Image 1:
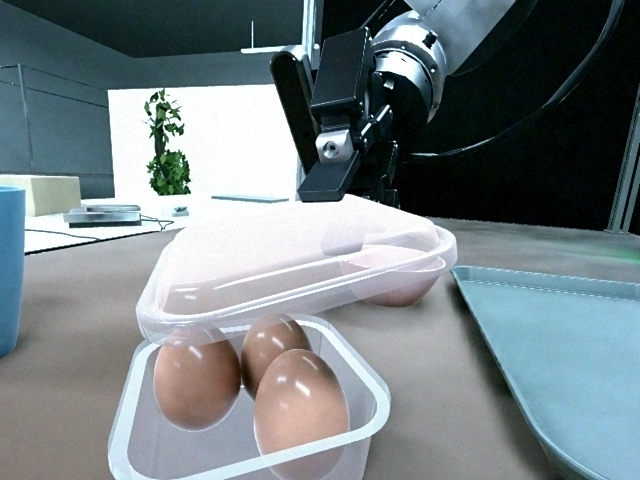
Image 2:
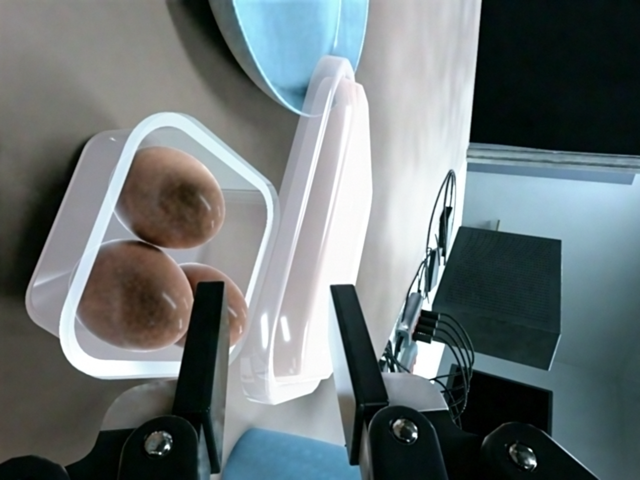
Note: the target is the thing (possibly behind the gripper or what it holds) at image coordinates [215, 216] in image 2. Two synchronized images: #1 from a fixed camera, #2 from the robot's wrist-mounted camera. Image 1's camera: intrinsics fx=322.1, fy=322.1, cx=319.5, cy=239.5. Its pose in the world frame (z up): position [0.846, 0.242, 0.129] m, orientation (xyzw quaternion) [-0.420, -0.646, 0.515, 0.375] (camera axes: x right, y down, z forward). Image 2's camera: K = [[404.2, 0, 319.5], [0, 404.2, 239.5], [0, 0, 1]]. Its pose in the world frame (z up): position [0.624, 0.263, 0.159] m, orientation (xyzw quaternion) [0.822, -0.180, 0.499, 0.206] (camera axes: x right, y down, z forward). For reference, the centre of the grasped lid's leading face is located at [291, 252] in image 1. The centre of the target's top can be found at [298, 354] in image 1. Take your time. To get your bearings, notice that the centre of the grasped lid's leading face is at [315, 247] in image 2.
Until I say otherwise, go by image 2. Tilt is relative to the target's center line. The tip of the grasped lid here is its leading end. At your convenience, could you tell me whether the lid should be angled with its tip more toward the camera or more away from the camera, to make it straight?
Away
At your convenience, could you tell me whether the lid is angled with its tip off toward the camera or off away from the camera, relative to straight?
Toward
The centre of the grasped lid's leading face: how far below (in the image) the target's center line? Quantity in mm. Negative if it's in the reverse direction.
5
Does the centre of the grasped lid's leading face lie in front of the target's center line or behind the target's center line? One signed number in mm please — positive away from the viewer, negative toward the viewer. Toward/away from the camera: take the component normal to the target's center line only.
2
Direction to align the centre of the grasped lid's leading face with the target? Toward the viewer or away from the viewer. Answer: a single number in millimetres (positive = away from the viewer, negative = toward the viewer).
-2
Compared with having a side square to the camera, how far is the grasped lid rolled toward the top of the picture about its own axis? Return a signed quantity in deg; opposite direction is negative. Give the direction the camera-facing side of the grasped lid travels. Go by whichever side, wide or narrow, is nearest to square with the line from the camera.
15
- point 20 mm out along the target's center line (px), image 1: [300, 310]
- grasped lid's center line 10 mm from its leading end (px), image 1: [287, 229]
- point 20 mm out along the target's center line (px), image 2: [257, 223]
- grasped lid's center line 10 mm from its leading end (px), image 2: [342, 252]
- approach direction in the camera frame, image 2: [-0.90, -0.16, 0.42]
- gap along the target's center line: 44 mm
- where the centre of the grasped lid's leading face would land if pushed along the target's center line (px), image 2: [217, 229]
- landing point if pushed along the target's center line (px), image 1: [288, 350]
